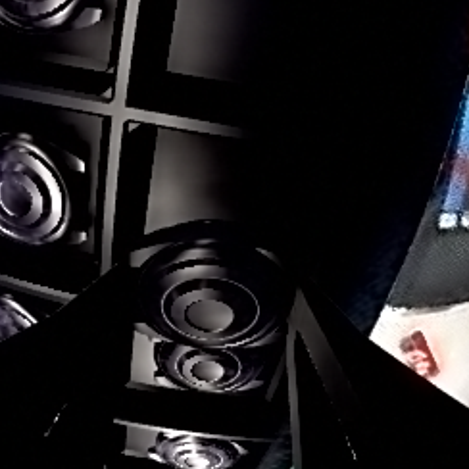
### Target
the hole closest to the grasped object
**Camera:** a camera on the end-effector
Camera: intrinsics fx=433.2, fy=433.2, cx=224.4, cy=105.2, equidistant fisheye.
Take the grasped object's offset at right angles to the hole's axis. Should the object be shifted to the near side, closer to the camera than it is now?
Yes
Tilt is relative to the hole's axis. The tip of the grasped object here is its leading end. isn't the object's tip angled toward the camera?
yes
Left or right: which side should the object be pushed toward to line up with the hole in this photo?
right
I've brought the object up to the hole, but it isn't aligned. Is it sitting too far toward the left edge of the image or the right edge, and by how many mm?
The left edge, 7 mm
